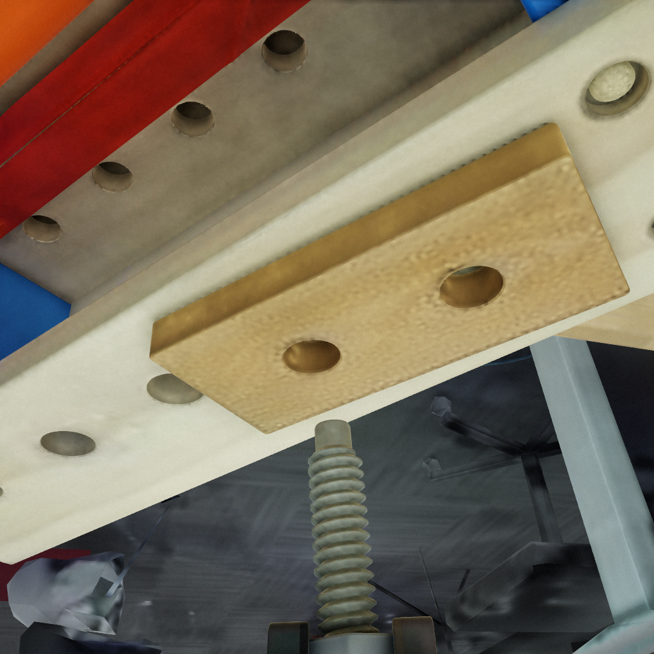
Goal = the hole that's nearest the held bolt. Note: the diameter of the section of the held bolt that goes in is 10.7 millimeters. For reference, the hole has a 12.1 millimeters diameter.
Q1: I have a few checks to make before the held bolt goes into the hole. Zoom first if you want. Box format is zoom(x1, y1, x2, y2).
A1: zoom(150, 304, 500, 654)
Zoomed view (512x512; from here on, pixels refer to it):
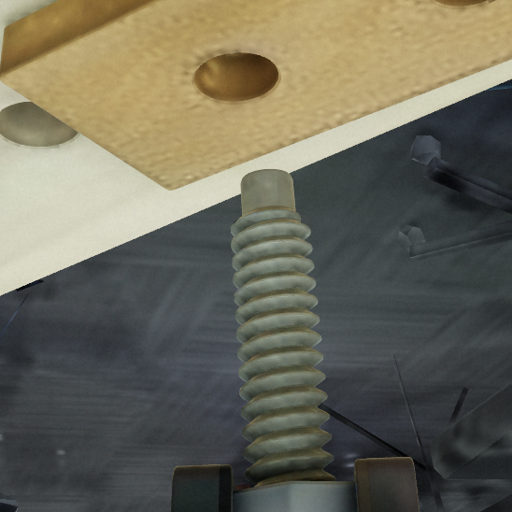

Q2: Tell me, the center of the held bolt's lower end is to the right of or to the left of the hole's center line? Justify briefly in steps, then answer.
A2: Leading end at (266, 178), hole at (236, 79)
Gap along the axis ≈ 13.2 mm
Pushed straight in, it lands at (259, 100)
Its miss has a component of 21.0 px right
Scale that way ≈ 6.83 px/mm
Offset = 21.0 / 6.83 = 3.1 mm
Answer: right

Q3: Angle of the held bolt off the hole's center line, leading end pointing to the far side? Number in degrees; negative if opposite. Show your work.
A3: If it were straight, the held bolt would be seen about 60° from end-on
It's seen about 66° from end-on
Its back end leans 66 - 60 = 6° to the far side, so its leading end points to the near side
Answer: -6

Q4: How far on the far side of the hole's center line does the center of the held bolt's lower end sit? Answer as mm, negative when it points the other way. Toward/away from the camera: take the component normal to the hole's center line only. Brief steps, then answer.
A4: Leading end at (266, 178), hole at (236, 79)
Gap along the axis ≈ 13.2 mm
Pushed straight in, it lands at (259, 100)
Its miss has a component of 23.0 px to the far side
Scale that way ≈ 3.89 px/mm
Offset = 23.0 / 3.89 = 5.9 mm
Answer: 5.9
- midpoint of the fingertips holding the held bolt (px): (294, 495)
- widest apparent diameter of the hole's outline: 84 px
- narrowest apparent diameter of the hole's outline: 49 px
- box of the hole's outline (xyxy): [194, 54, 278, 103]
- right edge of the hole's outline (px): (279, 76)
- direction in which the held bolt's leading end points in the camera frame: [-0.07, -0.85, 0.53]
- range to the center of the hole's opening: 14.8 cm
